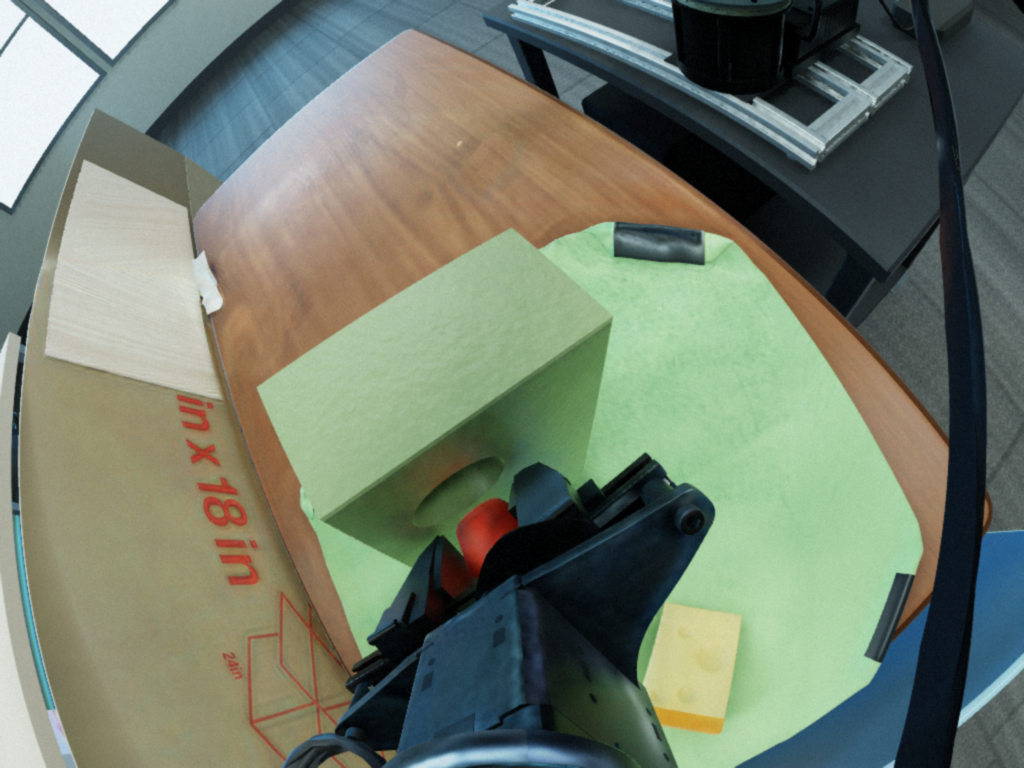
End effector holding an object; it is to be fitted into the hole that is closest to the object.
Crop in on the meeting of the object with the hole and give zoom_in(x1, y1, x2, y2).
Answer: zoom_in(380, 390, 560, 570)
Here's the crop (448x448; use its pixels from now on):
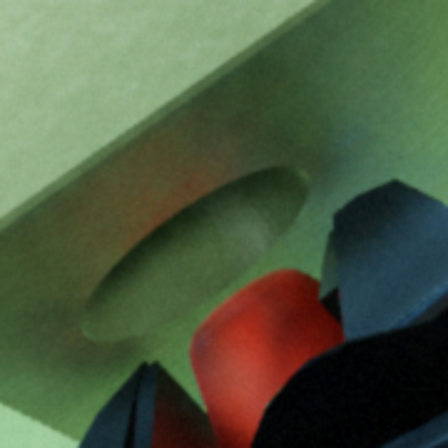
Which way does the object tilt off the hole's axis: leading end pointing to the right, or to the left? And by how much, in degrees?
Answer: 1° left
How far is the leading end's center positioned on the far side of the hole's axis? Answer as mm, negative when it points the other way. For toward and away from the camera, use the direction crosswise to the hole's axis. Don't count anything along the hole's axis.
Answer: +10
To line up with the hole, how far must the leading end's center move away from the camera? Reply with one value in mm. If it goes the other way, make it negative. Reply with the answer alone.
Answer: -10
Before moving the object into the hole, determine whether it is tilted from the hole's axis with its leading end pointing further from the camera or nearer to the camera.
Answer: nearer
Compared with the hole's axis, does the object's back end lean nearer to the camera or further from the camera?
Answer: further
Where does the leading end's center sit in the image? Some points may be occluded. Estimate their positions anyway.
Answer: [231, 296]
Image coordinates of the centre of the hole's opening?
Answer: [198, 258]
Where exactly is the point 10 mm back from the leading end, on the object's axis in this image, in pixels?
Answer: [282, 360]
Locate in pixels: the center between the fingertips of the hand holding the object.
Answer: [297, 347]
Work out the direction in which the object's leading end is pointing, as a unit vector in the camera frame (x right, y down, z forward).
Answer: [-0.62, -0.76, 0.20]
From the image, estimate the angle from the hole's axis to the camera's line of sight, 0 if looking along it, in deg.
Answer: 71
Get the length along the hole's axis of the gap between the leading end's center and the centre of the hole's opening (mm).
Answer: 3
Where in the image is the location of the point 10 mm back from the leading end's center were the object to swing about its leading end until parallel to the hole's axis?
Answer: [279, 360]
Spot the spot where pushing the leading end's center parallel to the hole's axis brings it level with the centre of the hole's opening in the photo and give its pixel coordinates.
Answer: [216, 276]
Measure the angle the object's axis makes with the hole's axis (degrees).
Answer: 14
